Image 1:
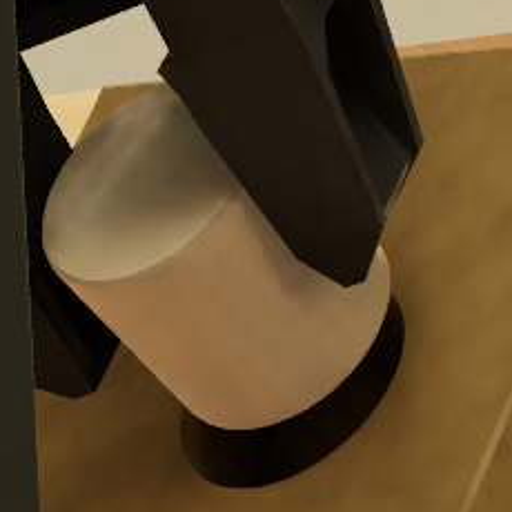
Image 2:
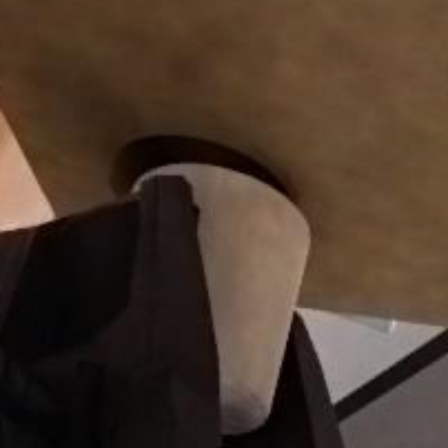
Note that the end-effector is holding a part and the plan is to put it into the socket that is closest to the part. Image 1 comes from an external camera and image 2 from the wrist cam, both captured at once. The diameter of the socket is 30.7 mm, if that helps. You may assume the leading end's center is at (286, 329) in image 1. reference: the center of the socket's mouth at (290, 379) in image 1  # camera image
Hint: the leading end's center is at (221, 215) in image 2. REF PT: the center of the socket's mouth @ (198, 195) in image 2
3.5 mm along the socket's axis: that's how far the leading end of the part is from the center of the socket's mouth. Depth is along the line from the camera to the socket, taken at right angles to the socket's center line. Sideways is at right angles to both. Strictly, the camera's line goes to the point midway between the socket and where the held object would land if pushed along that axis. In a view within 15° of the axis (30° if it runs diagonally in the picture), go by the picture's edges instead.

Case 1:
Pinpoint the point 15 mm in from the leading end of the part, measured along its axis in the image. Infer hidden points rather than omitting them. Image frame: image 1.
(216, 254)

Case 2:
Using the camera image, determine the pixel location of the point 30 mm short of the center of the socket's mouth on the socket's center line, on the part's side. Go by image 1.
(146, 223)

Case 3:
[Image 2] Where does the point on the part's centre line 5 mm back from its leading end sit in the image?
(212, 242)

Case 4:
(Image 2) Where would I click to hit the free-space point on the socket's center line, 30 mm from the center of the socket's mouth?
(147, 366)

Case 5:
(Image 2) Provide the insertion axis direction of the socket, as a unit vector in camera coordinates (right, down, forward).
[0.24, -0.77, 0.59]

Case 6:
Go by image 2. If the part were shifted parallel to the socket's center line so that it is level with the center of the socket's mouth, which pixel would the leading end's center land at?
(226, 197)

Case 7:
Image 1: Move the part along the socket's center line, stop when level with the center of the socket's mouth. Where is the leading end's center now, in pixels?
(302, 347)

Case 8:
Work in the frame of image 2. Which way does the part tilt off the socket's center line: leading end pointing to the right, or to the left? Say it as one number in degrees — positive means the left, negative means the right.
-1.3

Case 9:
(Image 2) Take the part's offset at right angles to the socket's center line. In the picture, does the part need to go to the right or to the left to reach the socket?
It needs to go to the left.

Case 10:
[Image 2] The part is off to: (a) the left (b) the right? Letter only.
b

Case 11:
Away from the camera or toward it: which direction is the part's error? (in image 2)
Toward the camera.
